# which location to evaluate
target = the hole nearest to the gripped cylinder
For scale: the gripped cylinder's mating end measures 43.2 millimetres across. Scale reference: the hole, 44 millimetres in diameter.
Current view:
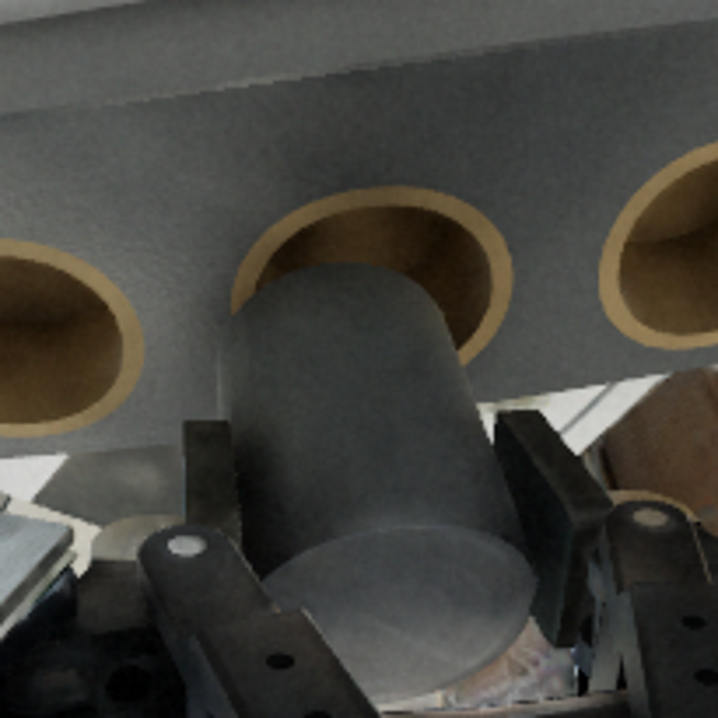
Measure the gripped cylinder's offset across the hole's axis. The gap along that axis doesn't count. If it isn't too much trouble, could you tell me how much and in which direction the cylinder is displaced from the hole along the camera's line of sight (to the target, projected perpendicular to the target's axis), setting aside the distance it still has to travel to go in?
7.3 mm away from the camera

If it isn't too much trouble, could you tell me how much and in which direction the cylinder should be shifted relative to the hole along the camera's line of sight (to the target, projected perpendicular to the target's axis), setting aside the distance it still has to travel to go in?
7.3 mm toward the camera

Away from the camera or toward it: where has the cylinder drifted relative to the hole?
Away from it

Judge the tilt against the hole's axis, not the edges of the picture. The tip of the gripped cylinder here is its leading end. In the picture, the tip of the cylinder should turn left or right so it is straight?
right

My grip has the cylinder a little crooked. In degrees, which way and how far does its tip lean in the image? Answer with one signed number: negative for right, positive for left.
3°

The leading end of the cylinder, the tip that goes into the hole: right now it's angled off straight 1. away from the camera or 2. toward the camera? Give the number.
1

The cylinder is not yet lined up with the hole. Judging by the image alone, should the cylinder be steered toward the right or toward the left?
Toward the right

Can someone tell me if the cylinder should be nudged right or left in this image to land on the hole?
It should be nudged right.

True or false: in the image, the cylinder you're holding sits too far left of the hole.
True
